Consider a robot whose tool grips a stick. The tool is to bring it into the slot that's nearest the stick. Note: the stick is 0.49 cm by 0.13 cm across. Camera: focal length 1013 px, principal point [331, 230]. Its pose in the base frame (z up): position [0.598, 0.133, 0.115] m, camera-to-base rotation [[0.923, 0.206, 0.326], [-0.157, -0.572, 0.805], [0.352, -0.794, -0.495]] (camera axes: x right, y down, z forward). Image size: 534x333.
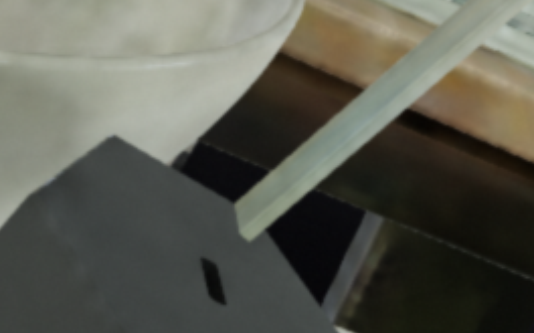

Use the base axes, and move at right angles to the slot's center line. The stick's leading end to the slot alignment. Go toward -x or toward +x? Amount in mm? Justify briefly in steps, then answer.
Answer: Move to the right ≈ 1.7 mm, along [0.82, -0.47, -0.34]
Move further from the camera ≈ 1.6 mm, along [0.43, 0.88, -0.18]
x: 1.7 × 0.82 + 1.6 × 0.43 = 2.1 mm
Answer: 2.1 mm +x
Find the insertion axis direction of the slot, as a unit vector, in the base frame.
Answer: [-0.38, 0.00, -0.93]
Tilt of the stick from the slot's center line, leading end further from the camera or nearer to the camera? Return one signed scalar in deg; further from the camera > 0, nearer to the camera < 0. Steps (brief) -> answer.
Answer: Leading end at [242, 222]
20 mm back along its center line: [426, 63]
If it were straight, that would be at [411, 50]
The difference has a component of 3.0 px further from the camera
At about 2.11 px/mm, that's 3.0 / 2.11 = 1.4 mm
Its tail end leans asin(1.4 / 20) = 4° that way, so its leading end points nearer to the camera
Answer: -4
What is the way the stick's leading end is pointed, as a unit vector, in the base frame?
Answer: [-0.47, -0.03, -0.88]
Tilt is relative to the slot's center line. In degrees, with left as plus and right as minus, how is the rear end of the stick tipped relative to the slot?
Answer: -4°
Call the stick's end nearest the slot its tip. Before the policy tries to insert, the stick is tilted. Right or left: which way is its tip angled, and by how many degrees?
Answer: Left, 4 degrees
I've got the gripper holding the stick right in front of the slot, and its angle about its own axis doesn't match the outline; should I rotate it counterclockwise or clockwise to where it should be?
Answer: Rotate it 8° counterclockwise.
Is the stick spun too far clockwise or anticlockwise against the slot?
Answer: clockwise
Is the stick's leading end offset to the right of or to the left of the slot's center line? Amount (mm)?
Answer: 1.7 mm left
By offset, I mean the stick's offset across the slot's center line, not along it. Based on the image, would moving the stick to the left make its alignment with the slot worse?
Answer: Yes
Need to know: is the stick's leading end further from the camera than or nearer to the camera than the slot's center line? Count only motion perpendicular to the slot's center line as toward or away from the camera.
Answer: nearer
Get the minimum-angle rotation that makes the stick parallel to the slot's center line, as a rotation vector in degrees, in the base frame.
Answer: [1, -6, -1]
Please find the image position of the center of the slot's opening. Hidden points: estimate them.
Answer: [213, 280]
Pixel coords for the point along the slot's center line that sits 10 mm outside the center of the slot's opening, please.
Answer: [289, 204]
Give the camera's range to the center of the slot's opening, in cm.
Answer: 8.9 cm
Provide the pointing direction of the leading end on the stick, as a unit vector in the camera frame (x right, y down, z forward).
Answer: [-0.74, 0.62, 0.26]
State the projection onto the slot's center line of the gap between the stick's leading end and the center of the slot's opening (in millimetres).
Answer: 6.5
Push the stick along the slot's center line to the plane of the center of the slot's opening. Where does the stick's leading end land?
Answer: [193, 272]
